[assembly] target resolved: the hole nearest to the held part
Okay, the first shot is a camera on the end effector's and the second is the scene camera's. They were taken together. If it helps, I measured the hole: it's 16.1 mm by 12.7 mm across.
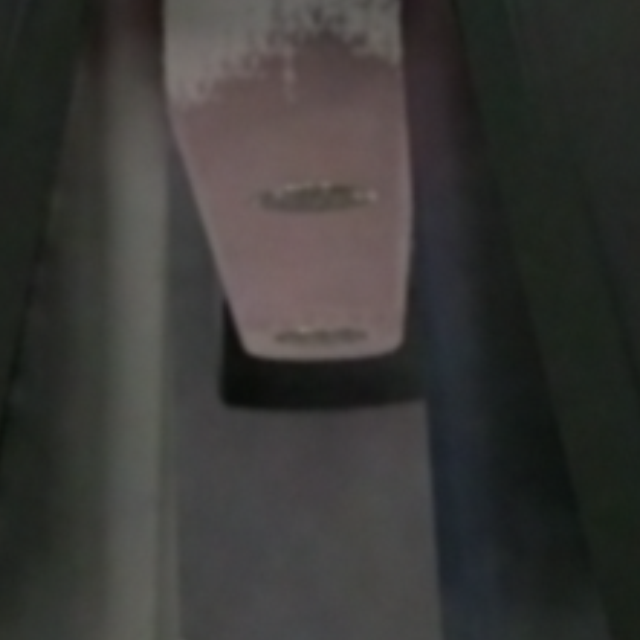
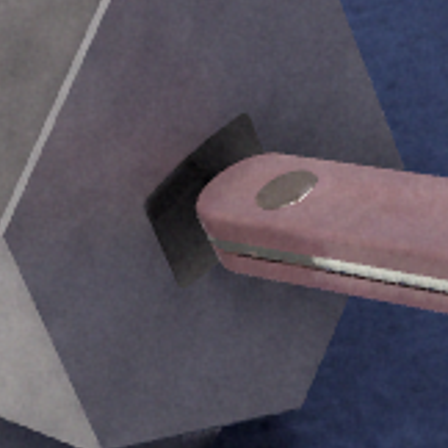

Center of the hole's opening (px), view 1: (325, 322)
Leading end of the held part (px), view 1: (322, 308)
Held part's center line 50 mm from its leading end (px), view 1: (305, 159)
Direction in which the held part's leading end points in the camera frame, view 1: [0.02, 0.40, 0.92]
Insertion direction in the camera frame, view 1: [0.01, 0.49, 0.87]
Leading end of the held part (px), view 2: (224, 207)
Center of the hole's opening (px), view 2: (213, 200)
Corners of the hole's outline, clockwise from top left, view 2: (140, 198), (245, 105), (284, 202), (182, 296)
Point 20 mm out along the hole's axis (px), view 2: (355, 241)
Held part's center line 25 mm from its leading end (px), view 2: (396, 236)
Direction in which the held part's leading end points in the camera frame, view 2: [-0.57, -0.05, 0.82]
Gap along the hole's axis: 1.0 mm
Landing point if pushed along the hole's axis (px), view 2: (217, 205)
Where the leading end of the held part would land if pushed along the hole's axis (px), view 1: (322, 312)
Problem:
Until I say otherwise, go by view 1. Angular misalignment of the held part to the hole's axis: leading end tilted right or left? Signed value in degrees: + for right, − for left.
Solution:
+1
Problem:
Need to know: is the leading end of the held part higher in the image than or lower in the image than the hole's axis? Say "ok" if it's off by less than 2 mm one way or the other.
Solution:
ok
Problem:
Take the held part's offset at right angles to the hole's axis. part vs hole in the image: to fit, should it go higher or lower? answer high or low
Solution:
low
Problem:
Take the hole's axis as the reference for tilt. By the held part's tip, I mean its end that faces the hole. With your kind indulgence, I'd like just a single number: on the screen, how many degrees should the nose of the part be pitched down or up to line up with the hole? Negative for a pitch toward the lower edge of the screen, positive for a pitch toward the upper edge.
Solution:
-6°
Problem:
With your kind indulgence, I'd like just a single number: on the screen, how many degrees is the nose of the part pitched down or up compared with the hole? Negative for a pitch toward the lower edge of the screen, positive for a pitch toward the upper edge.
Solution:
+6°
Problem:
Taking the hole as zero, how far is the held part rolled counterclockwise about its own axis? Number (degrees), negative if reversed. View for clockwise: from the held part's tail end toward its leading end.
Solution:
-1
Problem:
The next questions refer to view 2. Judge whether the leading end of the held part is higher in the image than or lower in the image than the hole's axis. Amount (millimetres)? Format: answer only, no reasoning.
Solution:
Lower, 0.4 mm
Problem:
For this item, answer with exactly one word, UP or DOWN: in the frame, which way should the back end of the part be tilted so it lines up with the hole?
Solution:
DOWN
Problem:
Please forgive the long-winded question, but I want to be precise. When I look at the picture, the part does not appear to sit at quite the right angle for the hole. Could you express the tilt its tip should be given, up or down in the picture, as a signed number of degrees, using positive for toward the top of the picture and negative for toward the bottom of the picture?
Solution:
+5°
